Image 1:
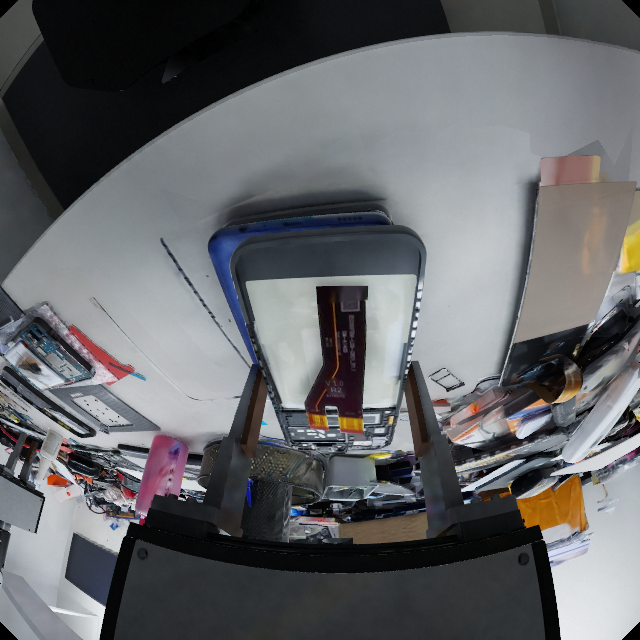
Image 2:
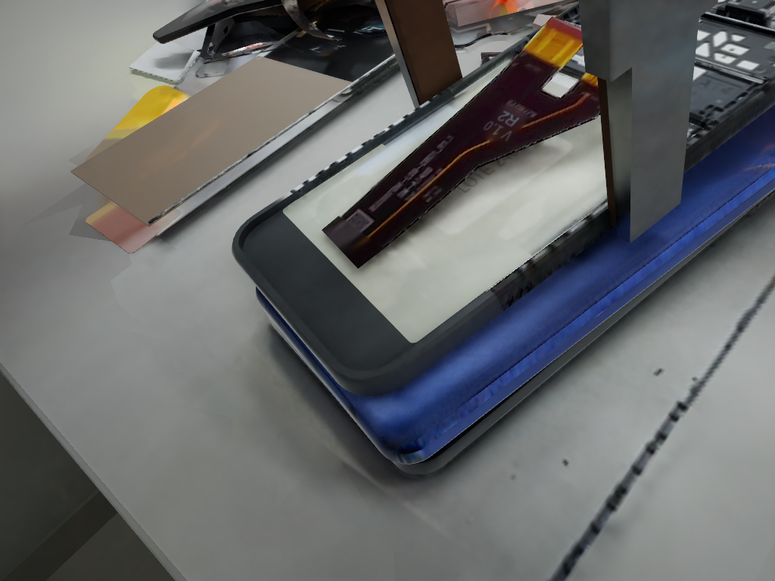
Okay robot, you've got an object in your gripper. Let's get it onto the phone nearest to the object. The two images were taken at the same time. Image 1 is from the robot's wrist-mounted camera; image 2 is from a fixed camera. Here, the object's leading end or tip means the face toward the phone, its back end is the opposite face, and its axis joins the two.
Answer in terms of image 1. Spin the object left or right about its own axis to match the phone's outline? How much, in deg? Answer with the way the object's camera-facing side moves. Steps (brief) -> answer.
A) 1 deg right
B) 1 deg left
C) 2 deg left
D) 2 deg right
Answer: Across its leading end, its midline runs from [266, 374] to [405, 371]
Matched to the phone, that would run from [266, 375] to [405, 370]
So it's rolled about 2° right
So: C

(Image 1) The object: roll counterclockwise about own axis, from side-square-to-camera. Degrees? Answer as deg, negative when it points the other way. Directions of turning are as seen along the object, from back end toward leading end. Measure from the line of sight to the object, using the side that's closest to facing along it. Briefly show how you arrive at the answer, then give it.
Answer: Across its leading end, its midline runs from [266, 374] to [405, 371]
Square to the camera, that would run from [265, 372] to [404, 373]
So it's rolled about 3° counterclockwise
So: 3

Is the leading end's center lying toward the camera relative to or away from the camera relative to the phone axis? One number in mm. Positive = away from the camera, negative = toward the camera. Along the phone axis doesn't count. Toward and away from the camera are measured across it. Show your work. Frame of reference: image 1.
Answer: Image 1: leading end at [335, 374], phone at [318, 363]
Image 2: leading end at [529, 152], phone at [551, 187]
Let g be the gap along the axis, d the offset away from image 1's camera, and s the offset to the right in image 1
s ≈ 9.2 mm
In image 1 it looks 5.5 mm out along the axis: 0.8 g + 0.6 d - 0.02 s = 5.5
In image 2 it looks -5.4 mm across the axis (right is positive): 0.79 d - 0.61 s = -5.4
Solving: g = 6.9 mm, d = 0.3 mm
So: 0.3

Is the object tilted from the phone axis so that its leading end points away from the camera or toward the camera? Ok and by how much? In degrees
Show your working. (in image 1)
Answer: If it were straight, the object would be seen about 55° from end-on
It's seen about 51° from end-on
Its back end leans 55 - 51 = 4° toward the camera, so its leading end points away from the camera
So: 4 deg away

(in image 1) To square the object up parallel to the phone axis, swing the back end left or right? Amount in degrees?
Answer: 1 deg right

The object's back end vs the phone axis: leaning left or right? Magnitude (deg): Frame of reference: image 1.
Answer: 1 deg left

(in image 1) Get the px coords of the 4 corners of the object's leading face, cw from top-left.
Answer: [226, 234], [426, 225], [389, 441], [289, 442]

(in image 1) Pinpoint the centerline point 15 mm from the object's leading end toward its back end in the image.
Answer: [334, 397]

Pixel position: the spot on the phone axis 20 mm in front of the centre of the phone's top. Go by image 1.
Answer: [316, 394]

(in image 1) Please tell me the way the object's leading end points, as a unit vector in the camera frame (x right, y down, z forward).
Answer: [0.05, -0.65, 0.76]

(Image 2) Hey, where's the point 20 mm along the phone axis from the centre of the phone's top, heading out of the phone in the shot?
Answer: [547, 124]

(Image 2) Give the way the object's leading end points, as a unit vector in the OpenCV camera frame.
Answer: [0.28, 0.63, 0.72]

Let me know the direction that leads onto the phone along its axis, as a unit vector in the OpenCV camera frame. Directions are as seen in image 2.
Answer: [0.22, 0.68, 0.70]

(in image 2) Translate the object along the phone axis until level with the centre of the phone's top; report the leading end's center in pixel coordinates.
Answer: [530, 172]

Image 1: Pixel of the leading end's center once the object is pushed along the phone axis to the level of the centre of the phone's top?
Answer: [335, 363]
